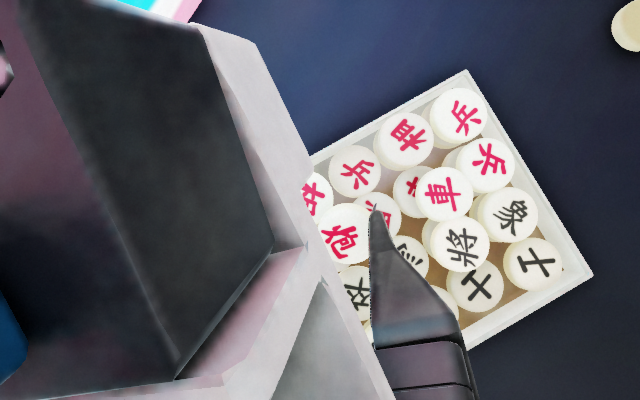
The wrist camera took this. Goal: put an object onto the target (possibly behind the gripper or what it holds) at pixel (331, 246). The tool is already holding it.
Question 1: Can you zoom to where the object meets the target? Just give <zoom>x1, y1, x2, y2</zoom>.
<zoom>280, 160, 430, 310</zoom>
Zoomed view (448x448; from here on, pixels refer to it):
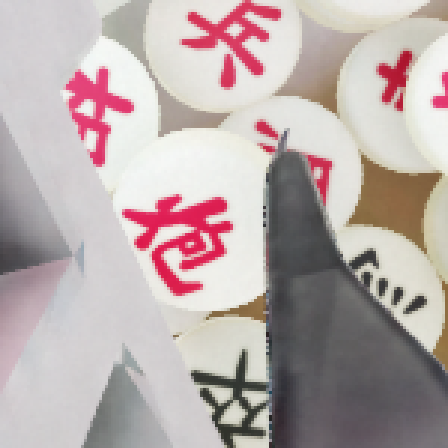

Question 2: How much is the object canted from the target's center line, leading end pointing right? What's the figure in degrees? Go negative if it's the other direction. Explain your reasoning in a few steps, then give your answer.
Leading end at x=205, y=207
10 mm back along its center line: x=198, y=237
If it were straight, that would be at x=210, y=207
The difference has a component of 11.5 px left
At about 7.08 px/mm, that's 11.5 / 7.08 = 1.6 mm
Its tail end leans asin(1.6 / 10) = 9° that way, so its leading end points right
Answer: 9

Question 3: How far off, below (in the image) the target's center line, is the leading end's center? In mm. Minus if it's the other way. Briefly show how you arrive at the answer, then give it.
Leading end at x=205, y=207, target at x=153, y=257
Gap along the axis ≈ 19.4 mm
Pushed straight on, it lands at x=197, y=207
Its miss has a component of 50.1 px up in the image
Scale that way ≈ 6.05 px/mm
Offset = 50.1 / 6.05 = 8.3 mm
Answer: -8.3

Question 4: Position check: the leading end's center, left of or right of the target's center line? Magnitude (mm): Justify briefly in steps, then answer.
Leading end at x=205, y=207, target at x=153, y=257
Gap along the axis ≈ 19.4 mm
Pushed straight on, it lands at x=197, y=207
Its miss has a component of 44.4 px right
Scale that way ≈ 6.02 px/mm
Offset = 44.4 / 6.02 = 7.4 mm
Answer: 7.4 mm right

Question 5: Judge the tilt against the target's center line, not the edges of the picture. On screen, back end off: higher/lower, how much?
Lower, 25°

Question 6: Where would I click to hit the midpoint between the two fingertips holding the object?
x=195, y=210

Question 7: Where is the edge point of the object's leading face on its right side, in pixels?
x=294, y=213
